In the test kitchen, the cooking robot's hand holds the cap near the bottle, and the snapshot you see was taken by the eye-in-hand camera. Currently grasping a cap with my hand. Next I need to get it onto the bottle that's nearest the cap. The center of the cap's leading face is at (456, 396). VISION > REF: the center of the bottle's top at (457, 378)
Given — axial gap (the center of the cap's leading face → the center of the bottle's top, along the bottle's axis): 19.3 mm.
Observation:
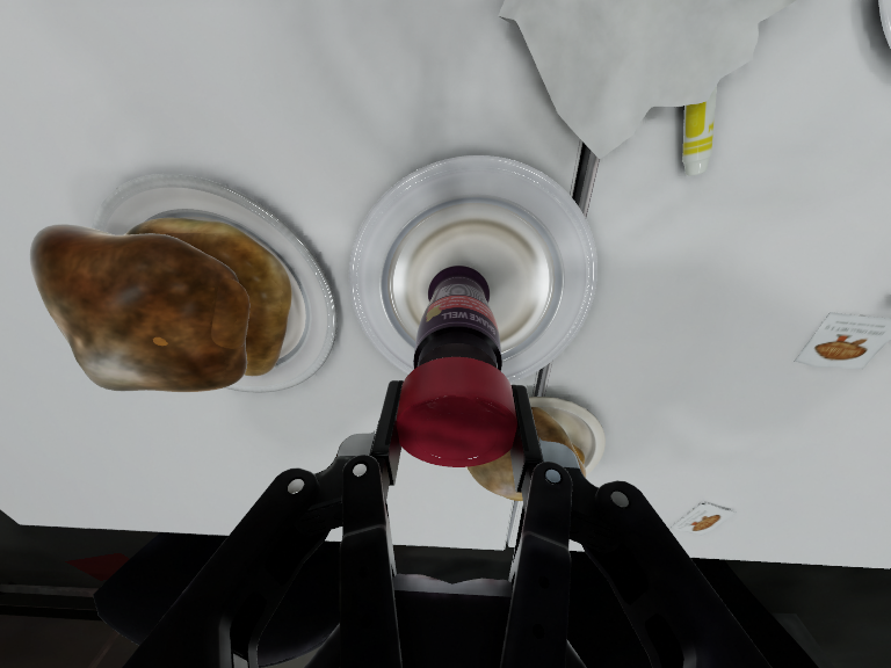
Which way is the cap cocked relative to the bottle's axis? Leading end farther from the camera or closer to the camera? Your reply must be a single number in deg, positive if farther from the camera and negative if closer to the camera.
-8.7
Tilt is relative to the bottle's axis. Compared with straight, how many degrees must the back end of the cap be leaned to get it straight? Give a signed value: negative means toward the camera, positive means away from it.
-8.7°
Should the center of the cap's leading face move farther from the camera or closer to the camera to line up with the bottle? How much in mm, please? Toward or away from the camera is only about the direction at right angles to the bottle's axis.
Farther, 5.0 mm
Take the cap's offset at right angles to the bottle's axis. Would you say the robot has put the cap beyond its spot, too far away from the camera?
No
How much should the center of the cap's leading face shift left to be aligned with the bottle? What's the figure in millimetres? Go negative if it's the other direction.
-0.3
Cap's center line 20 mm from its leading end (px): (456, 436)
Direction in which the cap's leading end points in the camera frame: [0.03, -0.63, 0.78]
